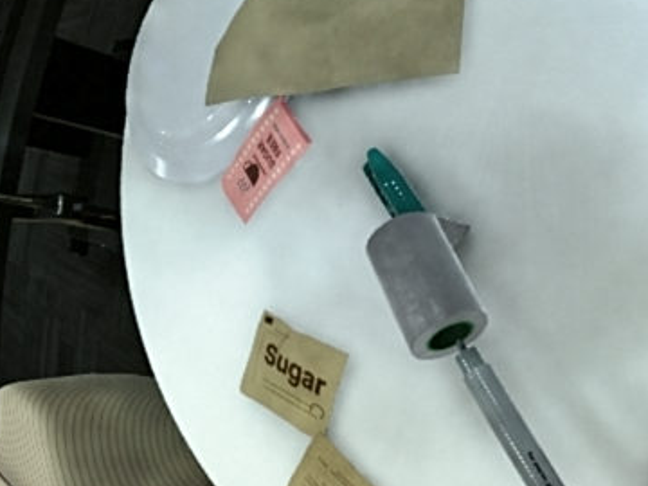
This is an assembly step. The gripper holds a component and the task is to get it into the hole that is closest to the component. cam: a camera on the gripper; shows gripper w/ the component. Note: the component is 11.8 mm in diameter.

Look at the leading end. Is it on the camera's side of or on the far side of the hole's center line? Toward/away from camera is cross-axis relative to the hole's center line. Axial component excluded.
far side

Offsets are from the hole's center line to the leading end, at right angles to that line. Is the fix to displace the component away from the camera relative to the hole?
No

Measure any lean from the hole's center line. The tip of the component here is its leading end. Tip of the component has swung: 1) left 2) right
1

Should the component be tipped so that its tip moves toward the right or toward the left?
Its tip should move toward the right.
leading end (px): (457, 339)
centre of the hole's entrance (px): (450, 336)
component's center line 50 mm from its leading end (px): (526, 455)
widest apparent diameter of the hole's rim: 46 px
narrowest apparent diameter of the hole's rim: 19 px
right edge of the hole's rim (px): (470, 326)
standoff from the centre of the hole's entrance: 0.9 mm
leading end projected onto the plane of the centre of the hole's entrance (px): (456, 337)
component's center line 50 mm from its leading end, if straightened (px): (520, 459)
